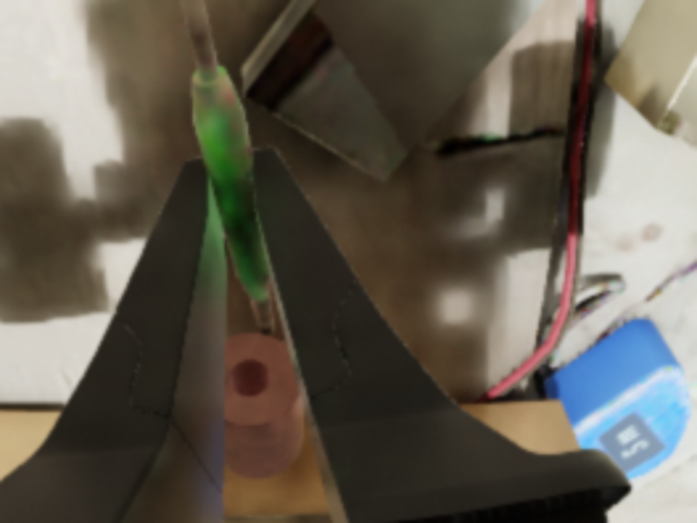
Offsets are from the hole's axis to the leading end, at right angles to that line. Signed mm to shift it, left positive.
5.2 mm
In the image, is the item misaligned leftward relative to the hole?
No
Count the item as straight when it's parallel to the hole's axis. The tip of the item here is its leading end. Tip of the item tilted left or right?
Right
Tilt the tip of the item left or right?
Left
